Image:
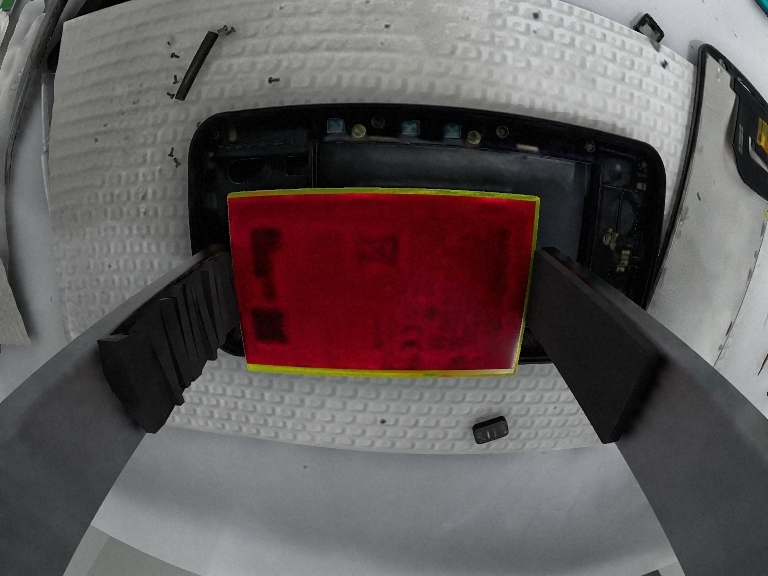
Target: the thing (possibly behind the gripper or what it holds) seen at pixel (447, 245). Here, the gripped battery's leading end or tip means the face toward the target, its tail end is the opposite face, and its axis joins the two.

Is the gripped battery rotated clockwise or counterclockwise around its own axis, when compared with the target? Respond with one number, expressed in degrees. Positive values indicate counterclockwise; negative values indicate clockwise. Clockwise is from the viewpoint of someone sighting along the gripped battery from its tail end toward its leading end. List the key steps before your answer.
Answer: Across its leading end, its midline runs from [240, 284] to [524, 288]
Matched to the target, that would run from [240, 282] to [524, 290]
So it's rolled about 1° counterclockwise
Final answer: 1
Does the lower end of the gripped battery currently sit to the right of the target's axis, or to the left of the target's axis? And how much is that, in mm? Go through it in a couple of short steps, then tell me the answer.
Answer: Leading end at [381, 286], target at [447, 245]
Gap along the axis ≈ 1.5 mm
Pushed straight in, it lands at [381, 284]
Its miss has a component of 73.7 px left
Scale that way ≈ 3.94 px/mm
Offset = 73.7 / 3.94 = 18.7 mm
Final answer: 18.7 mm left
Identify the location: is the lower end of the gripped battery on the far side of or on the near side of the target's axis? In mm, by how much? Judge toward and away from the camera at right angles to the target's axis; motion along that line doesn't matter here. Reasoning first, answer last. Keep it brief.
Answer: Leading end at [381, 286], target at [447, 245]
Gap along the axis ≈ 1.5 mm
Pushed straight in, it lands at [381, 284]
Its miss has a component of 20.4 px to the far side
Scale that way ≈ 3.81 px/mm
Offset = 20.4 / 3.81 = 5.4 mm
Final answer: 5.4 mm to the far side
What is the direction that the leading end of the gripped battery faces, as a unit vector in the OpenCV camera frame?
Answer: [0.01, -0.31, 0.95]
